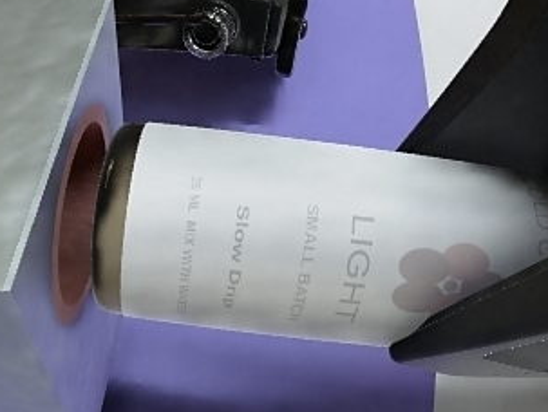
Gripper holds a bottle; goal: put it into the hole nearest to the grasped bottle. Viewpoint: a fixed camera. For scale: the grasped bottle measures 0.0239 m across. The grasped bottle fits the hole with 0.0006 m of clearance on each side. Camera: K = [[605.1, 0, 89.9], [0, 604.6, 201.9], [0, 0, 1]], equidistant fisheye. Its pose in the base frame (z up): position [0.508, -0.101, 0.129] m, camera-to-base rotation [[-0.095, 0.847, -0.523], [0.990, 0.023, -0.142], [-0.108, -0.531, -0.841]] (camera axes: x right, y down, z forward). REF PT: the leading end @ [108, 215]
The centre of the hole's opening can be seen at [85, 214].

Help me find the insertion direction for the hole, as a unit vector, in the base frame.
[-0.13, -0.99, 0.00]
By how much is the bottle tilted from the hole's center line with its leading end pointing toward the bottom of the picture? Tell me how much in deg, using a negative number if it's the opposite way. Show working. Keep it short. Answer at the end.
Leading end at [108, 215]
50 mm back along its center line: [489, 260]
If it were straight, that would be at [492, 267]
The difference has a component of 6.3 px toward the top of the picture
At about 7.88 px/mm, that's 6.3 / 7.88 = 0.8 mm
Its back end leans asin(0.8 / 50) = 1° that way, so its leading end points toward the bottom of the picture
So: 1
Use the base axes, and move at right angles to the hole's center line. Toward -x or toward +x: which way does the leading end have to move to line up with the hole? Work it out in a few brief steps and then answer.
Move toward the bottom of the picture ≈ 0.3 mm, along [0.86, -0.11, -0.49]
Move further from the camera ≈ 5.3 mm, along [-0.49, 0.06, -0.87]
x: 0.3 × 0.86 + 5.3 × -0.49 = -2.3 mm
So: -x
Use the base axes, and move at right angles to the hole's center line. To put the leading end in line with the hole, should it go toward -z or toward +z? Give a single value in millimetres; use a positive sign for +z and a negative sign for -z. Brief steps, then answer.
Move toward the bottom of the picture ≈ 0.3 mm, along [0.86, -0.11, -0.49]
Move further from the camera ≈ 5.3 mm, along [-0.49, 0.06, -0.87]
z: 0.3 × -0.49 + 5.3 × -0.87 = -4.8 mm
So: -4.8
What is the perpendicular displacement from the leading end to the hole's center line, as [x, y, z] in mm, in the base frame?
[-2.3, 0.3, -4.8]
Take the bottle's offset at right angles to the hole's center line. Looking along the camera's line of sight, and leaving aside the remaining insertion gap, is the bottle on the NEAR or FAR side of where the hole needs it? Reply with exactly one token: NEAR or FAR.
NEAR
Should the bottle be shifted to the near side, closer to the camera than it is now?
No
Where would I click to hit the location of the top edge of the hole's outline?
[98, 122]
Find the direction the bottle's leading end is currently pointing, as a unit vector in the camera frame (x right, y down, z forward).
[-0.97, -0.12, 0.19]
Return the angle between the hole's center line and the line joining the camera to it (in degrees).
78
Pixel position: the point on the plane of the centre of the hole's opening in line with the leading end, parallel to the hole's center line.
[76, 211]
